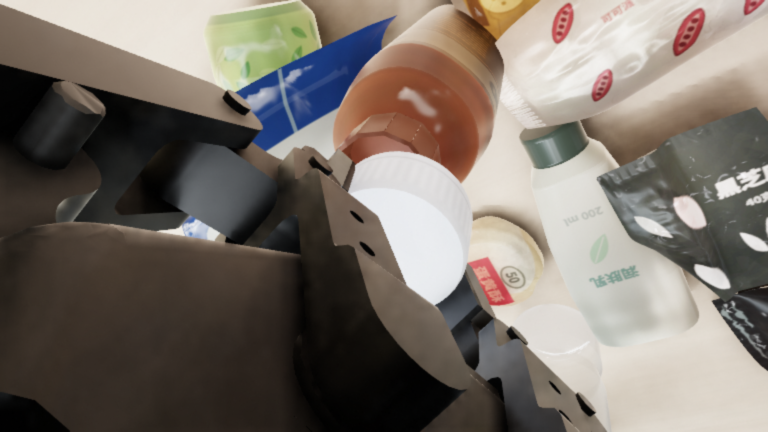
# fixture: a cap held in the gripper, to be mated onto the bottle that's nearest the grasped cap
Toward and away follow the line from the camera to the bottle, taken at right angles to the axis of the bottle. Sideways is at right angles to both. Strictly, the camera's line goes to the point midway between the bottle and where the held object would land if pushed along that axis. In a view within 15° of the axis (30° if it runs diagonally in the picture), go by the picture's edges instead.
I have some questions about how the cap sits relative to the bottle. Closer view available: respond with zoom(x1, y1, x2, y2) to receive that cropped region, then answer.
zoom(290, 110, 560, 380)
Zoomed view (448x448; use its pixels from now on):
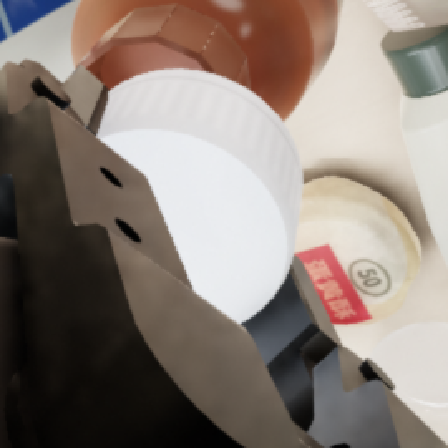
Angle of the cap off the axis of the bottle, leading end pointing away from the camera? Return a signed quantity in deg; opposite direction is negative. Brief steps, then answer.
If it were straight, the cap would be seen about 32° from end-on
It's seen about 31° from end-on
Its tail end leans 32 - 31 = 1° toward the camera, so its leading end points away from the camera
=> +1
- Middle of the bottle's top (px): (149, 118)
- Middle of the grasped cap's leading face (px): (187, 171)
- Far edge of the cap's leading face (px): (144, 251)
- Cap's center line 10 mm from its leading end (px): (176, 202)
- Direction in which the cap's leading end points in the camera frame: [0.21, -0.49, 0.84]
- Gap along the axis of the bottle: 15.5 mm
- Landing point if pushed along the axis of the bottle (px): (205, 130)
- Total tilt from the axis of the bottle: 2°
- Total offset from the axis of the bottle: 10.8 mm
